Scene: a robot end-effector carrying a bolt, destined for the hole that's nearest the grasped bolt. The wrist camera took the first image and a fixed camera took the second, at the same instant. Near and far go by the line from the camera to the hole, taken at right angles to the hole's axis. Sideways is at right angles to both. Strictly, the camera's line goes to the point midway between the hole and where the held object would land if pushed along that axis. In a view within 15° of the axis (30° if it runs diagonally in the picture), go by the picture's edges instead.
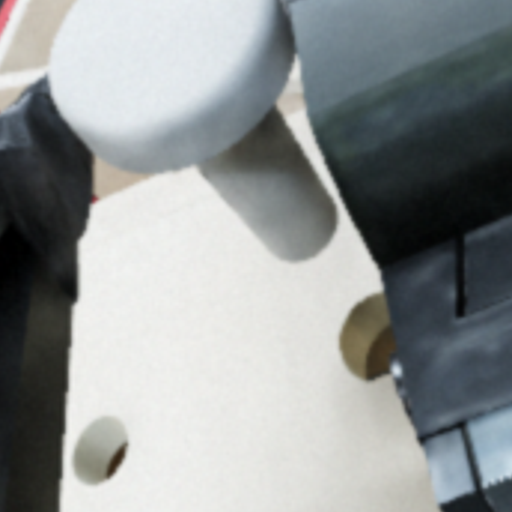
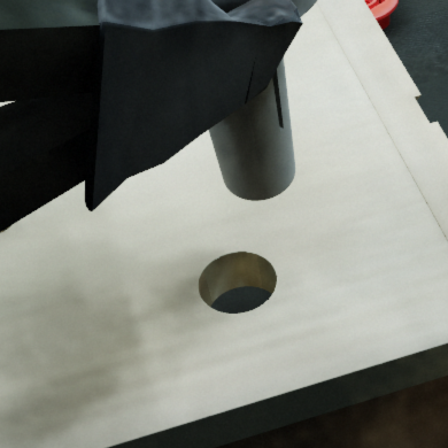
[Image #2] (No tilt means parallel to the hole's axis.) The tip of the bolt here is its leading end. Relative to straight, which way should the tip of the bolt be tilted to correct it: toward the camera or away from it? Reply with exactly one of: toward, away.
toward

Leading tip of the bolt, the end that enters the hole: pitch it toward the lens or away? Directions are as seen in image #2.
Toward the lens

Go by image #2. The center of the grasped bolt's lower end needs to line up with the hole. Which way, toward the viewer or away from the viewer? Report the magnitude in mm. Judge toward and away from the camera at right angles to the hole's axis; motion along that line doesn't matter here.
toward, 2.6 mm

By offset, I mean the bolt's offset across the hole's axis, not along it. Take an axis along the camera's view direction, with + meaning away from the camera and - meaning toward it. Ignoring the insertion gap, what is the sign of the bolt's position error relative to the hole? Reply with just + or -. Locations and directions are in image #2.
+

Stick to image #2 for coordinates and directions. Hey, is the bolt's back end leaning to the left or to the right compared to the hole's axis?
left

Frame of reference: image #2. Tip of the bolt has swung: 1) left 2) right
2
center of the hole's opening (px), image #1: [381, 335]
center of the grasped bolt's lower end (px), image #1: [301, 224]
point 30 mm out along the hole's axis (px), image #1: [308, 256]
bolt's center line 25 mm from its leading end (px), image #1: [243, 146]
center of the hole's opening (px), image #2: [237, 281]
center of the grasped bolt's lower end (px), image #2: [259, 172]
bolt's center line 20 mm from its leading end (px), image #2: [243, 96]
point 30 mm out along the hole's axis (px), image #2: [215, 178]
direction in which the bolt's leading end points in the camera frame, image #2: [0.10, 0.51, 0.85]
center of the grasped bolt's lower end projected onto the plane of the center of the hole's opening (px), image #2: [274, 265]
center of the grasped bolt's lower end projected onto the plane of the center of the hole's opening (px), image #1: [364, 295]
